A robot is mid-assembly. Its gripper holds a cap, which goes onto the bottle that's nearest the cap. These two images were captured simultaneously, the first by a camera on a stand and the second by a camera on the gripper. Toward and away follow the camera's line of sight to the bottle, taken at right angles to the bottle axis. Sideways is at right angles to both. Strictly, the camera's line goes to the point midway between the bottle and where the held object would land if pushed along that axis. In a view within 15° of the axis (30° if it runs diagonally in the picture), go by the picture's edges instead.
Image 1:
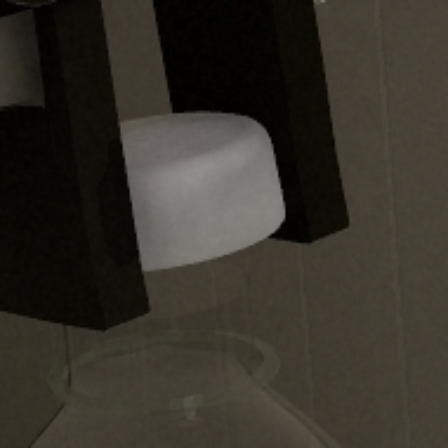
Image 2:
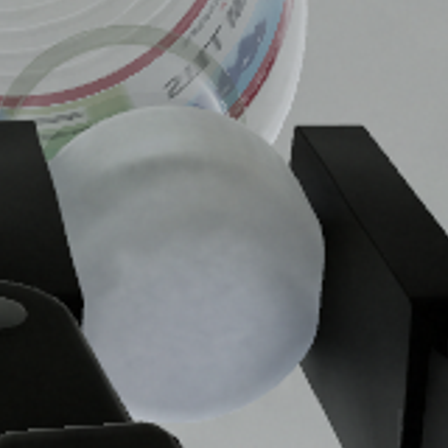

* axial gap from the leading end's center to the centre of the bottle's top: 6 mm
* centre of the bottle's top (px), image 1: (155, 288)

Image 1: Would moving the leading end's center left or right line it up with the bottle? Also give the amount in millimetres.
2 mm left
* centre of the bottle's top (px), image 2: (138, 193)

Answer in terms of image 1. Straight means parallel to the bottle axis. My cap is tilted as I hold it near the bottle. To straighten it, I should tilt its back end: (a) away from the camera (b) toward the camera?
b
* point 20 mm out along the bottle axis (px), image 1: (139, 126)
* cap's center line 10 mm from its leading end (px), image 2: (181, 287)

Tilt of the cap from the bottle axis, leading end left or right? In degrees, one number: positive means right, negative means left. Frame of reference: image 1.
4.3
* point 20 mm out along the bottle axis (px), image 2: (181, 301)
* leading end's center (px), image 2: (162, 240)
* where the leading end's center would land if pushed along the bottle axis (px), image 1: (171, 287)
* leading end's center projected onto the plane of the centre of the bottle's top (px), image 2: (149, 207)
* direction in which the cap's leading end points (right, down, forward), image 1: [0.13, 0.94, 0.32]
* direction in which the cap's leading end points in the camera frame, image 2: [-0.05, -0.24, 0.97]
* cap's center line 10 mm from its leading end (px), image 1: (152, 154)
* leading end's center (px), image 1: (166, 236)

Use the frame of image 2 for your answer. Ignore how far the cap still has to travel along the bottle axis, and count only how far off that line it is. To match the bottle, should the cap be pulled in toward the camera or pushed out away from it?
Pulled in

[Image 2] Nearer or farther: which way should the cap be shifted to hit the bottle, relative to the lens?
Nearer
